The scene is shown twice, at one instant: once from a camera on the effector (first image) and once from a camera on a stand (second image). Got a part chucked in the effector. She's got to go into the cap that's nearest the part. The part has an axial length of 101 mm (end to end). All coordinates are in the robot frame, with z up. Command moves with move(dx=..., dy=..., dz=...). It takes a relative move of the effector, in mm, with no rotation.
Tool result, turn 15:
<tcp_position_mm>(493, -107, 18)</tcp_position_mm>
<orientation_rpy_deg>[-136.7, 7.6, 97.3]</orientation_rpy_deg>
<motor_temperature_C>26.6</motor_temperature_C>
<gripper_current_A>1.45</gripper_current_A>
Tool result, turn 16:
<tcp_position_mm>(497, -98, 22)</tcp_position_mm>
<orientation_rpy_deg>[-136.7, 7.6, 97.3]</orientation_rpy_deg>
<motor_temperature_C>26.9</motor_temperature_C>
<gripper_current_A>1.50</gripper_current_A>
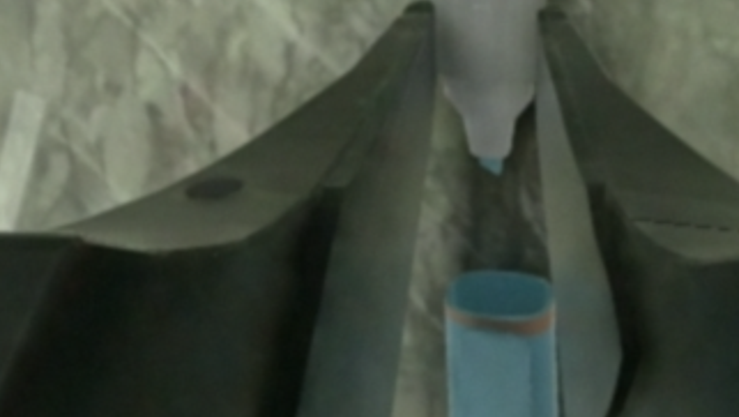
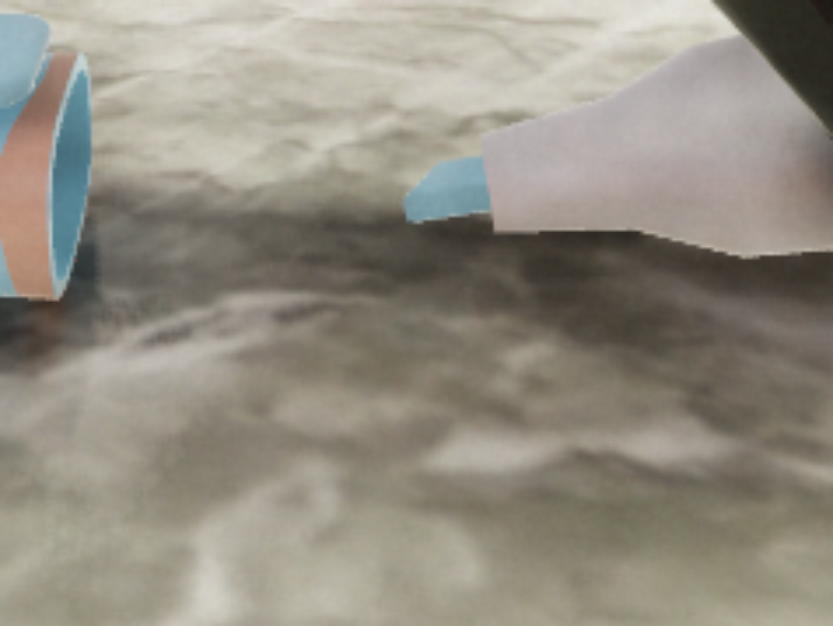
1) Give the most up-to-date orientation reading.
[-136.7, 7.6, 97.3]
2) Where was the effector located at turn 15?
(493, -107, 18)
